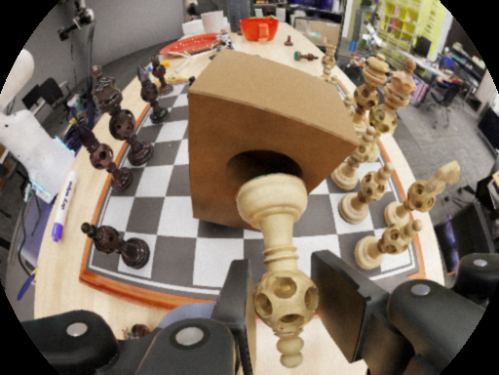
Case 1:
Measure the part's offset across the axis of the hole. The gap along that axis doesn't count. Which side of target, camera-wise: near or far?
Far.
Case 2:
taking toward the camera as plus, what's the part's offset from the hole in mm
-2.0 mm
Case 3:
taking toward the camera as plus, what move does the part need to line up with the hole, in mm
+2.0 mm
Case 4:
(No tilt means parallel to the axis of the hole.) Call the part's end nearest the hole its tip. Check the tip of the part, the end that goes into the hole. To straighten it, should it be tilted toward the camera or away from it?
Toward the camera
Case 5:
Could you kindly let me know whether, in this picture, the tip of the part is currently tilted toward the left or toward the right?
The tip is tilted toward the left.
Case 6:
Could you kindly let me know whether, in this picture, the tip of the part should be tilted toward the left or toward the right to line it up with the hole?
The tip should be tilted toward the right.
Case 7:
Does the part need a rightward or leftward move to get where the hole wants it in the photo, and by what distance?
Leftward, 3.7 mm
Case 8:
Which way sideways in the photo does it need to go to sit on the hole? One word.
left
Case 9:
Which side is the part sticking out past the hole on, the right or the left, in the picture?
right
